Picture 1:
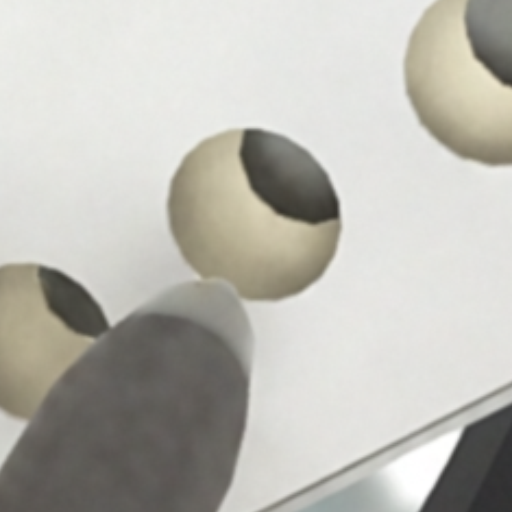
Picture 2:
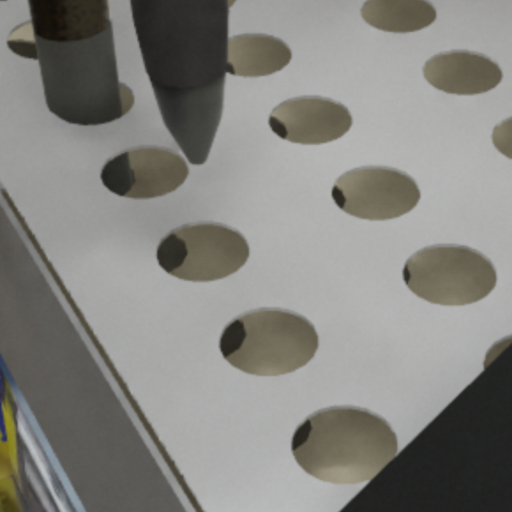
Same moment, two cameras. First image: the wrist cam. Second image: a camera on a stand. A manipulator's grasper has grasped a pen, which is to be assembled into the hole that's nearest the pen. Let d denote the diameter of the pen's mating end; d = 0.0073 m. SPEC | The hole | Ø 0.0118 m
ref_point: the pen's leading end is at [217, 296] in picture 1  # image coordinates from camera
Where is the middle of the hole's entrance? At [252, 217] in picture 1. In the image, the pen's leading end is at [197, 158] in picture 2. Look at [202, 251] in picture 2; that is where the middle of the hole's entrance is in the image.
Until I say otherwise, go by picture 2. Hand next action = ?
Swing the pen's back end 3 deg to the right and 5 deg further from the camera, pivoting on its leading end. Shift the pen 3 mm further from the camera. Then guide it straight in.
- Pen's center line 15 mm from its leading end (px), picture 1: [163, 395]
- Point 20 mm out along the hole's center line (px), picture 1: [160, 317]
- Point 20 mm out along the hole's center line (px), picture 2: [196, 124]
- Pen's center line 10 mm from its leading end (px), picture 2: [190, 94]
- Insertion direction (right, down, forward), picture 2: [-0.02, 0.80, 0.59]
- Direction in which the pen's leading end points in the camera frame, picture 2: [0.02, 0.75, 0.66]
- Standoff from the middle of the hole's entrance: 17 mm
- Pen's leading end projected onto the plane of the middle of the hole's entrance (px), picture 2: [203, 264]
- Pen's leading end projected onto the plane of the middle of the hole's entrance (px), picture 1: [291, 213]
